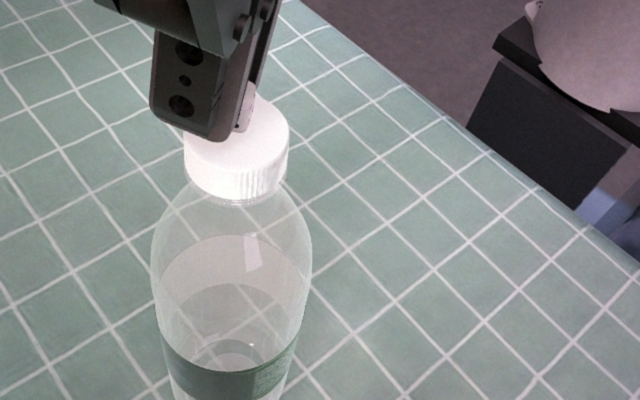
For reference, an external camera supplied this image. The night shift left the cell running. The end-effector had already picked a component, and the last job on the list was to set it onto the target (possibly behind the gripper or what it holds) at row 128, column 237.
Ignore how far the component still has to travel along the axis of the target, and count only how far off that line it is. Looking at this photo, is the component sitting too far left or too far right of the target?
It's sitting too far left.

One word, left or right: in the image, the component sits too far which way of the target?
left

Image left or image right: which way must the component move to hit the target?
Image right

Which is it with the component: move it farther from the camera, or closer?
Move it farther from the camera, 0.6 mm.

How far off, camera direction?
0.6 mm too close to the camera.

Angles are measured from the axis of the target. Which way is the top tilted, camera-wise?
Away from the camera.
